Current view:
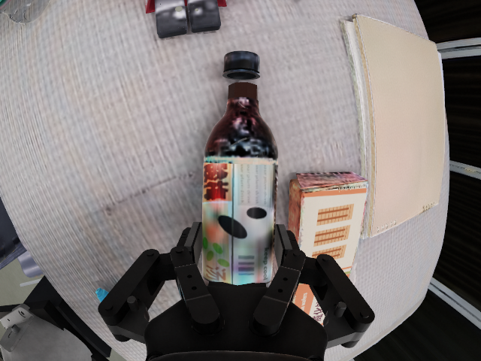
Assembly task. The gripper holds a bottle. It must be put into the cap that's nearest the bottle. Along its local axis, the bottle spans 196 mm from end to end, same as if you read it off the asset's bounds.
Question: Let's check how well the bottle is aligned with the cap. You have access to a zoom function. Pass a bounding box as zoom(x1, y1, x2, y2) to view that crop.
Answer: zoom(180, 40, 340, 200)
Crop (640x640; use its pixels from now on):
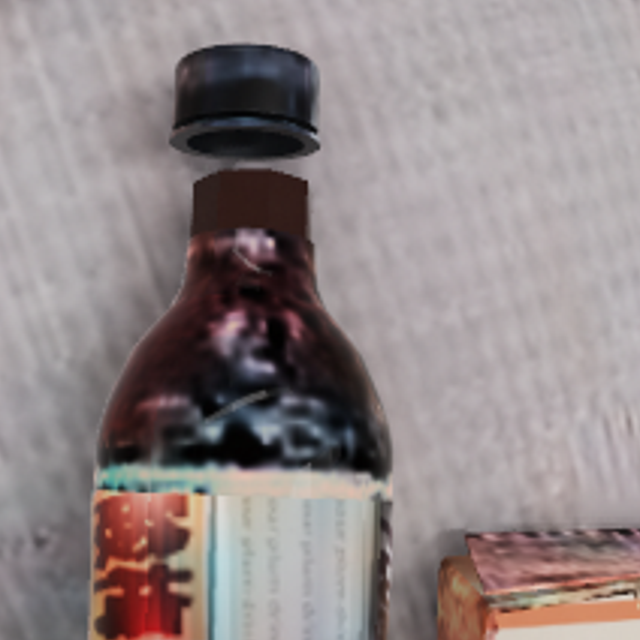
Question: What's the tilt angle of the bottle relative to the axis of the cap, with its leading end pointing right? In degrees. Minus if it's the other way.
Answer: 0
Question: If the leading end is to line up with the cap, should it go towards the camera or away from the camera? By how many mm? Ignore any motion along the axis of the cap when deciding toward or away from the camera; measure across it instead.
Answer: Unclear from this view: probably between 9.0 mm towards and 2.0 mm away. A closer look or another angle would help.
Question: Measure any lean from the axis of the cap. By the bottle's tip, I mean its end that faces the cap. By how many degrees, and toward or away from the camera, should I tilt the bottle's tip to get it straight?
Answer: 8 degrees, toward the camera.
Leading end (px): (253, 188)
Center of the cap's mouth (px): (245, 144)
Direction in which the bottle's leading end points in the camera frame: [0.03, -1.00, -0.09]
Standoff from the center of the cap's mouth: 8.8 mm
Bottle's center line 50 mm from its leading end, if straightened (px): (246, 422)
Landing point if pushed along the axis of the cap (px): (255, 148)
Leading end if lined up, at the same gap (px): (243, 185)
